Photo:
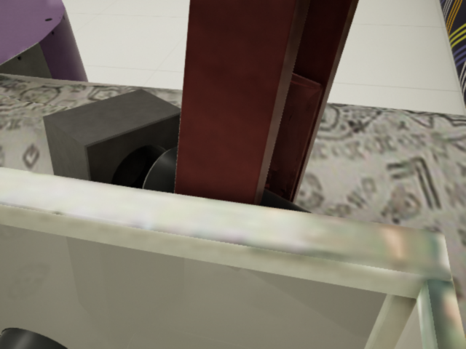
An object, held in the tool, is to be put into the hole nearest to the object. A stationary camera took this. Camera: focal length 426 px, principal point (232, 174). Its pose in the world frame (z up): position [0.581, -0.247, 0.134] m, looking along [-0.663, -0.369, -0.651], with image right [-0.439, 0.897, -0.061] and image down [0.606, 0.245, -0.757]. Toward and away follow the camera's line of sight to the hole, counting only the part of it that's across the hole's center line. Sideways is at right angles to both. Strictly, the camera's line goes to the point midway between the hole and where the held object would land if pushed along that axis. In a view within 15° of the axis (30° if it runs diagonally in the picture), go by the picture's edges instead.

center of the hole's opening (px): (143, 179)
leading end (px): (163, 177)
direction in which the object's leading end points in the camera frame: [-0.84, -0.44, 0.31]
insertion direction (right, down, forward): [-0.73, -0.41, 0.55]
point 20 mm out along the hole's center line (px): (183, 207)
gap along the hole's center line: 9.4 mm
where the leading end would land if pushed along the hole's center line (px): (144, 165)
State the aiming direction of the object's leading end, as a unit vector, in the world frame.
[-0.10, -0.98, 0.18]
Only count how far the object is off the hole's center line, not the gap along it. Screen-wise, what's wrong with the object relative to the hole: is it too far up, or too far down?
It's too far up on the screen.
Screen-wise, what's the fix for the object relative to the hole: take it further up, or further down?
Take it further down on the screen.
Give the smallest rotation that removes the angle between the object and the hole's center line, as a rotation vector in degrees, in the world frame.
[10, -3, -11]
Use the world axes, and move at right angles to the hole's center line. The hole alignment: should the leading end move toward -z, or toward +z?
-z
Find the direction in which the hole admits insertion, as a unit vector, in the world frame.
[-0.30, -0.95, 0.00]
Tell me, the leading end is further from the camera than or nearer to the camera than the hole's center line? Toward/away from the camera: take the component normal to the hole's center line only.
nearer
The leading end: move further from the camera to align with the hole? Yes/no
yes
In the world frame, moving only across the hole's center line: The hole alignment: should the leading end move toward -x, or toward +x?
+x
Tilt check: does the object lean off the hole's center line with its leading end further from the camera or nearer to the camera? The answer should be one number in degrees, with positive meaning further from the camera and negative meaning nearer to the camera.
-15
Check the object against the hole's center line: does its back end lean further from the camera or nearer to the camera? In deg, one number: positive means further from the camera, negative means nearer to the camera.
15
